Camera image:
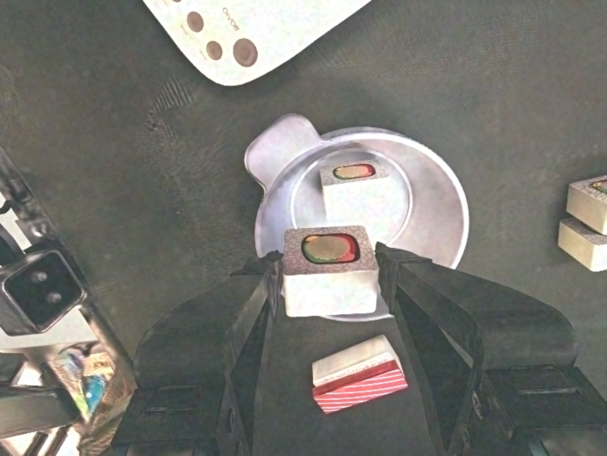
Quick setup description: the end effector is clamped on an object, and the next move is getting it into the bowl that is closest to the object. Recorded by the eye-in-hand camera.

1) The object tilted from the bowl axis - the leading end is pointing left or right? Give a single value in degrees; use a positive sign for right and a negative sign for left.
-1

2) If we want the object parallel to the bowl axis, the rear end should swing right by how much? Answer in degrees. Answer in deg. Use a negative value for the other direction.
-1

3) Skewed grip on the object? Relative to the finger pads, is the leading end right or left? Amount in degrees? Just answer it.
Left, 1 degree

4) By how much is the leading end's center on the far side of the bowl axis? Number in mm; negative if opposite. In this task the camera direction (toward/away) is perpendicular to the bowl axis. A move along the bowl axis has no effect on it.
-7.5

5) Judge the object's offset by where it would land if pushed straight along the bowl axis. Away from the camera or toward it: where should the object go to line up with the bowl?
Away from it
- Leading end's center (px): (320, 244)
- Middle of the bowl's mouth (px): (362, 241)
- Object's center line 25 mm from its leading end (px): (324, 271)
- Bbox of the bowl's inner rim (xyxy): [261, 139, 463, 318]
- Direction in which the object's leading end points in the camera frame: [-0.03, -0.48, 0.88]
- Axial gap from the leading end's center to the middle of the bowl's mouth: 6.2 mm
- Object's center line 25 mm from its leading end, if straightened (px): (323, 270)
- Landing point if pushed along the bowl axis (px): (320, 238)
